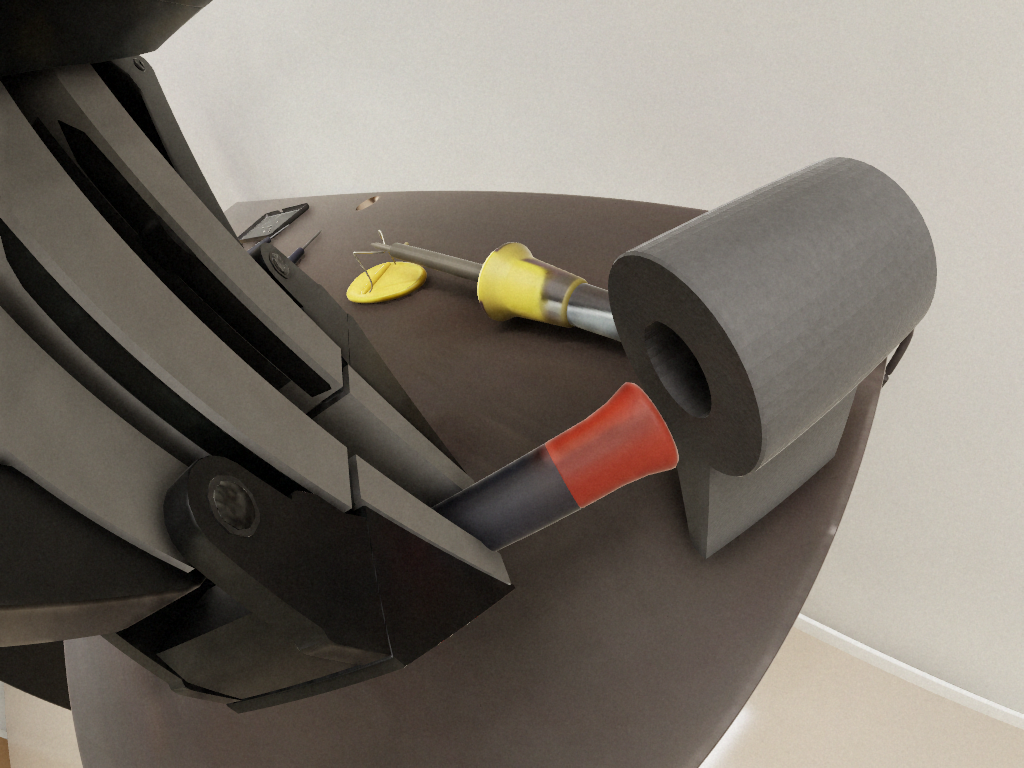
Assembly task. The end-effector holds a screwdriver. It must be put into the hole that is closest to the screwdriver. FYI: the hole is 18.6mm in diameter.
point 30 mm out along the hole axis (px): [521, 462]
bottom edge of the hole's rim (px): [704, 418]
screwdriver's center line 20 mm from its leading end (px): [549, 483]
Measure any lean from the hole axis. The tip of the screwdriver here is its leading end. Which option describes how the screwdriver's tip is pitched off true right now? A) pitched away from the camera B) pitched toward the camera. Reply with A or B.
B
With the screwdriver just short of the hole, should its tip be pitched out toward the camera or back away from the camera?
Back away from the camera
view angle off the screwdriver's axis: 79 deg
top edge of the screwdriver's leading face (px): [629, 380]
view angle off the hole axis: 68 deg
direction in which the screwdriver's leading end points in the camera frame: [0.87, -0.49, -0.04]
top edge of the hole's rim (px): [646, 324]
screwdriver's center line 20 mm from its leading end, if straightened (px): [550, 485]
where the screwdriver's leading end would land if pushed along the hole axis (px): [690, 399]
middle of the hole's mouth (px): [676, 370]
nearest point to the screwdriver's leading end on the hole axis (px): [638, 393]
